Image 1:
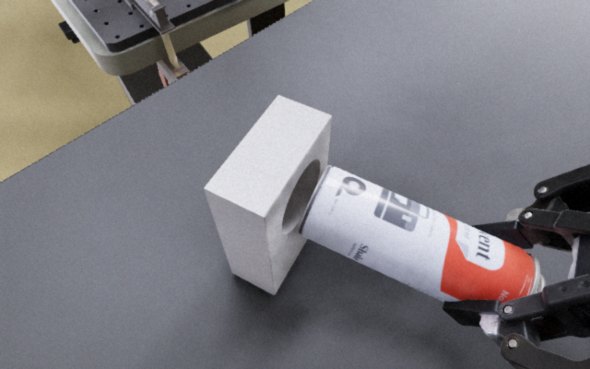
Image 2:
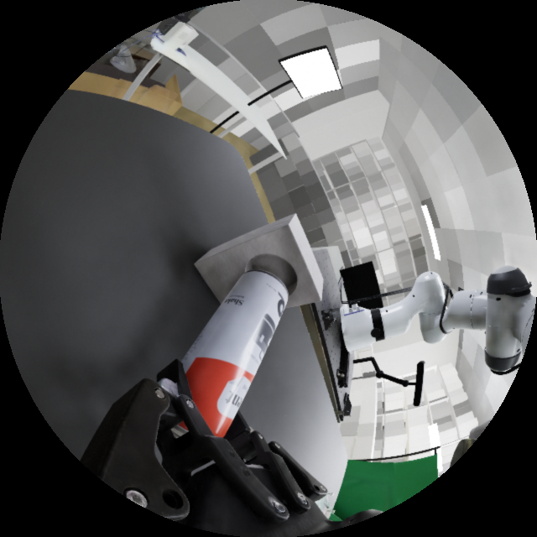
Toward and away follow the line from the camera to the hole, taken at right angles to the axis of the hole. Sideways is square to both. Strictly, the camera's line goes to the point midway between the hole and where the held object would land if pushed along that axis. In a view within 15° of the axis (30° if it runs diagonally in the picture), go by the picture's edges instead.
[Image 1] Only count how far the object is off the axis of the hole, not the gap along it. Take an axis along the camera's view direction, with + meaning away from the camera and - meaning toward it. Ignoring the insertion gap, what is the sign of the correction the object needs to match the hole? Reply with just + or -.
-
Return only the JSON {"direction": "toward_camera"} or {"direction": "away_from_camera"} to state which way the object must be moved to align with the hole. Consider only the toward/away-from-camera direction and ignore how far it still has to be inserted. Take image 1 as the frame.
{"direction": "toward_camera"}
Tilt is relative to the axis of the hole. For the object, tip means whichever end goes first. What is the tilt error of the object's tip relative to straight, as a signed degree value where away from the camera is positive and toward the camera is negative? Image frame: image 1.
-8.4°
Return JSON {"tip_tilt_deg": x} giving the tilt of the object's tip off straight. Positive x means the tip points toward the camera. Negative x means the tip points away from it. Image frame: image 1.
{"tip_tilt_deg": 8.4}
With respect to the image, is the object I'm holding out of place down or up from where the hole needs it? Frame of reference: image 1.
up
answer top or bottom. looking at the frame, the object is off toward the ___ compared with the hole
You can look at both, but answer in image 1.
top
